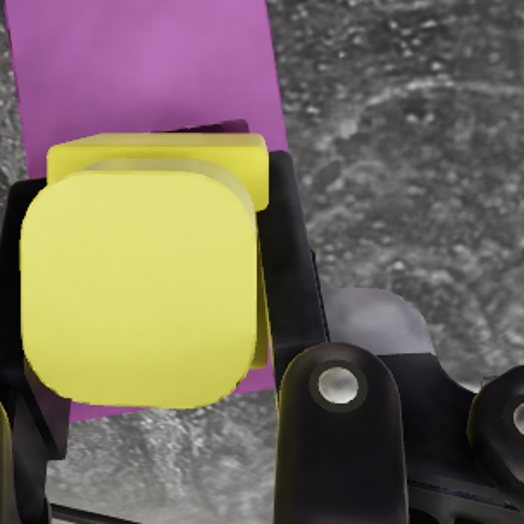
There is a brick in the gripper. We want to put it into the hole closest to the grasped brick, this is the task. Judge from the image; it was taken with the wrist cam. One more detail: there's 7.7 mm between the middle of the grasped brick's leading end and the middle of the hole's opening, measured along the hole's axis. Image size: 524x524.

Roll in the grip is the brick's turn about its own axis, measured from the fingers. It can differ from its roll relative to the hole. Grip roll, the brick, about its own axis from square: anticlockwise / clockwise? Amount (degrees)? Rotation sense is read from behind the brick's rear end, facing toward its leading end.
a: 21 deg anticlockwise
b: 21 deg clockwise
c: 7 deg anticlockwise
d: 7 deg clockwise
d

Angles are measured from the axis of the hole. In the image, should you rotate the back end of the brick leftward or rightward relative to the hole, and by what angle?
Rightward, 12°

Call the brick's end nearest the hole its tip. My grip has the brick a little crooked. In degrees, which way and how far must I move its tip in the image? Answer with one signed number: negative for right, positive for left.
12°

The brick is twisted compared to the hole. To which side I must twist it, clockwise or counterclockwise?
Counterclockwise

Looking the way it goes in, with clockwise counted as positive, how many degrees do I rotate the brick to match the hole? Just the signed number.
-8

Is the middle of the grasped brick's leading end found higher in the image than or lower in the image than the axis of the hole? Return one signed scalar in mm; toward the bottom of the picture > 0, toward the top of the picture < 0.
-0.6

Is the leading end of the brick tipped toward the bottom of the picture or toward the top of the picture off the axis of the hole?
Up
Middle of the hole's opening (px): [173, 218]
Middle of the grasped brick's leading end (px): [178, 218]
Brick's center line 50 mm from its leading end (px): [144, 275]
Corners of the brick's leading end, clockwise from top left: [94, 133], [264, 133], [264, 304], [95, 299]
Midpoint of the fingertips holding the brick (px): [155, 205]
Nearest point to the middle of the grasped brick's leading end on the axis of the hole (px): [178, 221]
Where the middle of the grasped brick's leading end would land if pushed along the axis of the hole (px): [174, 215]
